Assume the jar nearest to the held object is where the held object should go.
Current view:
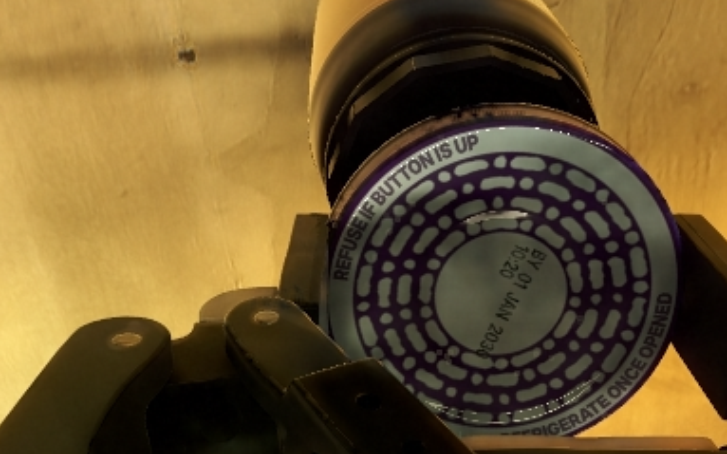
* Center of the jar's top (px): (467, 190)
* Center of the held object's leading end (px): (493, 277)
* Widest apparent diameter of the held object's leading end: 357 px
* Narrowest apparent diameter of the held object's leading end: 325 px
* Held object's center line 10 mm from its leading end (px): (502, 298)
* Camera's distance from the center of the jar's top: 17.8 cm
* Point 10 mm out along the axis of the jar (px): (474, 212)
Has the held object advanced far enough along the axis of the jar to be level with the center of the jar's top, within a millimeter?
No
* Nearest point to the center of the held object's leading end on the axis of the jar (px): (487, 257)
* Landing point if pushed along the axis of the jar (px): (473, 208)
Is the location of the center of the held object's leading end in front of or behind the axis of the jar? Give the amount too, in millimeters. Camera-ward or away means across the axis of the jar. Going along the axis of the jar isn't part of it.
Behind, 4.9 mm
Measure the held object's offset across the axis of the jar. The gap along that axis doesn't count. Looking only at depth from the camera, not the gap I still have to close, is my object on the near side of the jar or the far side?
It's on the far side.
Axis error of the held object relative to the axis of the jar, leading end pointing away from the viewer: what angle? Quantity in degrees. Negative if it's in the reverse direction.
+12
